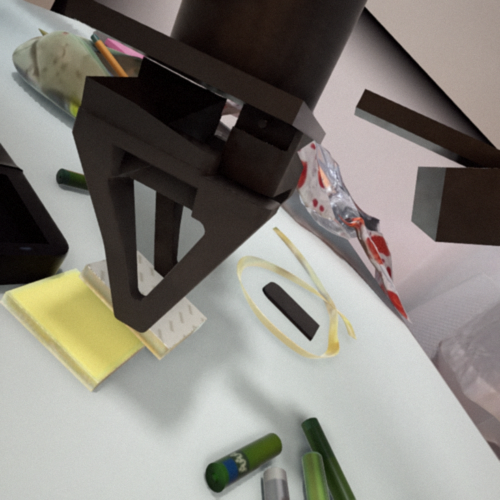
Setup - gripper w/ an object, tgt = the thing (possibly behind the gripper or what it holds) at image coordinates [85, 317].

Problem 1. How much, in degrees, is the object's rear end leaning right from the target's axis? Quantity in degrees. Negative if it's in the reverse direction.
-0.9

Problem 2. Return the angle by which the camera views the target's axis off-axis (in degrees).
48.9

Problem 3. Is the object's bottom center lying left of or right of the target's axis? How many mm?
16 mm right

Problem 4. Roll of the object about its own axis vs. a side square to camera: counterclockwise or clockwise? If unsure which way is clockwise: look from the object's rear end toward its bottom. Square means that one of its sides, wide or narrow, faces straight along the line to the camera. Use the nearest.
clockwise

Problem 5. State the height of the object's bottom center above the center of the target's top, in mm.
12

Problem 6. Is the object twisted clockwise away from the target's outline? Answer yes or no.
Yes

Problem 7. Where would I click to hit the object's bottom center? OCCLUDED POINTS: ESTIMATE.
(143,304)

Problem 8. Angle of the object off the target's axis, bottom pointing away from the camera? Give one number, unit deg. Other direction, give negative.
+0.6

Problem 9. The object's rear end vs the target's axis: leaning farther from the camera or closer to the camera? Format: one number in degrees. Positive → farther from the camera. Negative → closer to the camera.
-0.6

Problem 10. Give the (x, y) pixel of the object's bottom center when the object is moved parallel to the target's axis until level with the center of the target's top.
(130,321)

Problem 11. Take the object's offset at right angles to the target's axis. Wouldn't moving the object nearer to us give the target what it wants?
Yes

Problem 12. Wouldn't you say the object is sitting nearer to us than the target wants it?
No
